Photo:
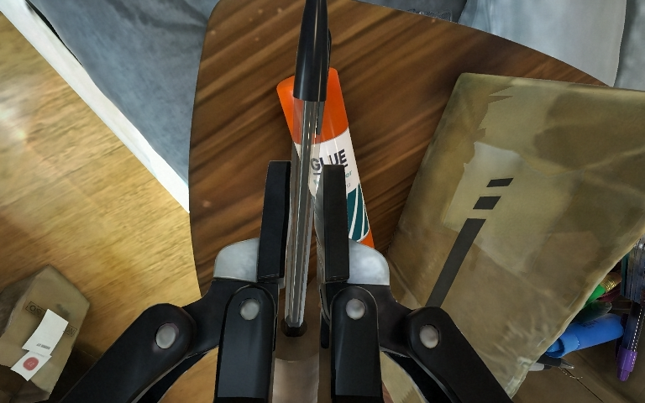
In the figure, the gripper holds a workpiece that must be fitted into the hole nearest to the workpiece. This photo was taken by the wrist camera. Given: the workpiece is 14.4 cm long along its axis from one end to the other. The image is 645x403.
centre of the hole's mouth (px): [293, 326]
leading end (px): [293, 330]
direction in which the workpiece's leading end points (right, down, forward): [-0.10, 0.83, 0.55]
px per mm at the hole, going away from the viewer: 1.6
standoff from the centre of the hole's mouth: 1.1 mm
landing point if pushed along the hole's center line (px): [293, 332]
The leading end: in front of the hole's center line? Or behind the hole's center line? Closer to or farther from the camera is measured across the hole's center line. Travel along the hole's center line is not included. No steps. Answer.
in front
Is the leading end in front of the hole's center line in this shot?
yes
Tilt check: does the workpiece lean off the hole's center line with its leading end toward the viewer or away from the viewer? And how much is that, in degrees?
away, 7 deg
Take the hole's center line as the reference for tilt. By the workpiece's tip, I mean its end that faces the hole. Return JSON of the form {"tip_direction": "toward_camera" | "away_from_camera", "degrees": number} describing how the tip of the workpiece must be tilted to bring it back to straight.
{"tip_direction": "toward_camera", "degrees": 7}
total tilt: 7 deg
